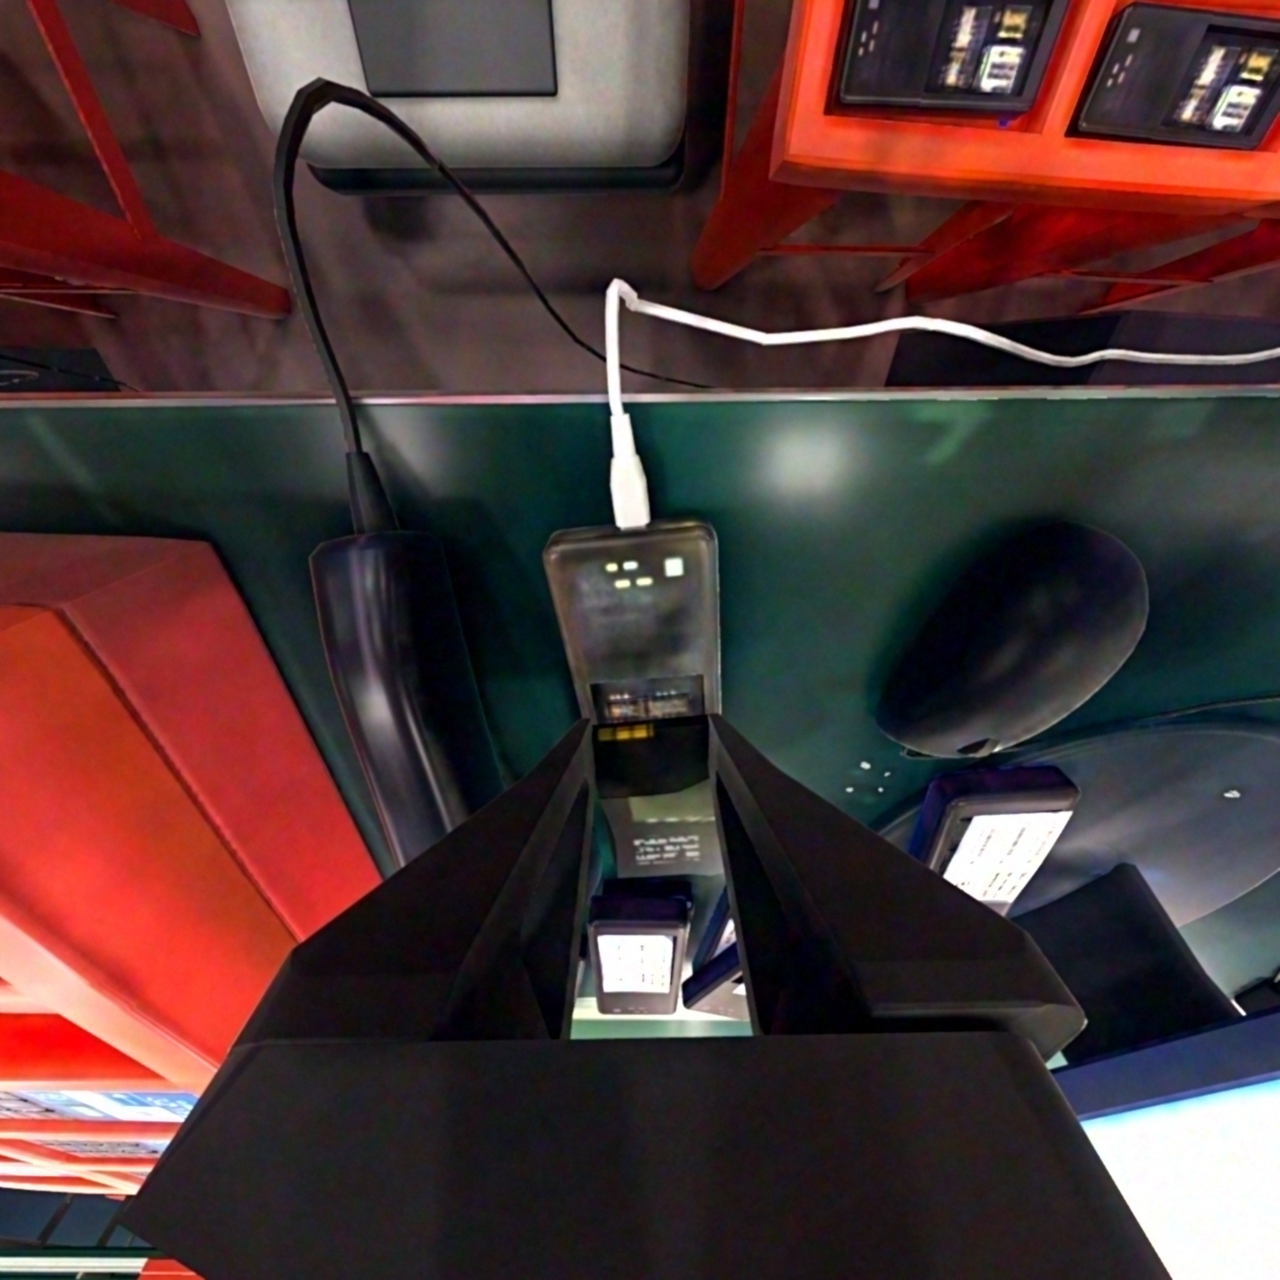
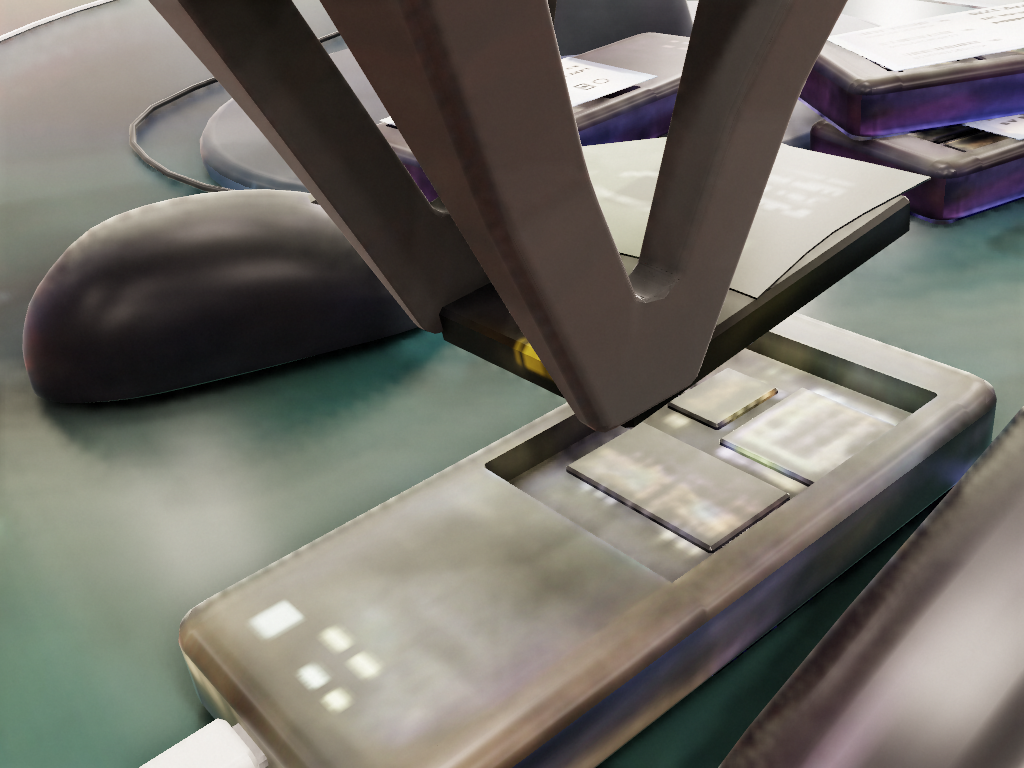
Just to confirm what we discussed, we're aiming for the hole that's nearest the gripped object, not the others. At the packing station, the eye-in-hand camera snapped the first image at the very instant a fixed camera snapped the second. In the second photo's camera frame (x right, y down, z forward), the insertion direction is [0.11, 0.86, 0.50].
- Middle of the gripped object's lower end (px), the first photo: (658, 789)
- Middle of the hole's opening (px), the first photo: (654, 741)
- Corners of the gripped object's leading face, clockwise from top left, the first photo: (585, 723), (711, 712), (719, 844), (615, 852)
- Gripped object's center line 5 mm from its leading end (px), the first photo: (658, 802)
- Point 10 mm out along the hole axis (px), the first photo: (654, 763)
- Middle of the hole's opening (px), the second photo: (712, 429)
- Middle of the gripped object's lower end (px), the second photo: (678, 287)
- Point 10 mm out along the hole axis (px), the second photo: (711, 368)
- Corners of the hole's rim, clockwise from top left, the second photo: (479, 466), (741, 320), (941, 394), (672, 584)
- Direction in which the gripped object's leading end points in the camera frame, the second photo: [0.18, 0.82, 0.54]
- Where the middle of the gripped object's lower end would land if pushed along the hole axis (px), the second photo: (683, 441)
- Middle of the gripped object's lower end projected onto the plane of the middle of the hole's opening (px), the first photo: (655, 731)

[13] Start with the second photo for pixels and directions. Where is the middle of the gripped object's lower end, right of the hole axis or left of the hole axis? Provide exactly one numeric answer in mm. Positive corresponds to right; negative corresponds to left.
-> -4

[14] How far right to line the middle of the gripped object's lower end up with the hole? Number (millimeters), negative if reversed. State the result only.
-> +4

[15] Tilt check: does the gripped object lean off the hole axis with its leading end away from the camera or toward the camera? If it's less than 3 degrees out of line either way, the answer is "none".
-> Away

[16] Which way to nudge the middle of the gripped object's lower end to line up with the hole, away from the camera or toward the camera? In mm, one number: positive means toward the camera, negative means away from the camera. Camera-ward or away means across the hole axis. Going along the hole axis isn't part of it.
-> -3

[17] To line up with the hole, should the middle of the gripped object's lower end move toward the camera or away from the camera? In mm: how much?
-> Away, 3 mm

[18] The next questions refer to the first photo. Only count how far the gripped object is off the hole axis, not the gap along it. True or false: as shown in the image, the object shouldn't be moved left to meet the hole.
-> False

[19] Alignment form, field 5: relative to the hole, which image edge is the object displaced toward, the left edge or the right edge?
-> Right edge
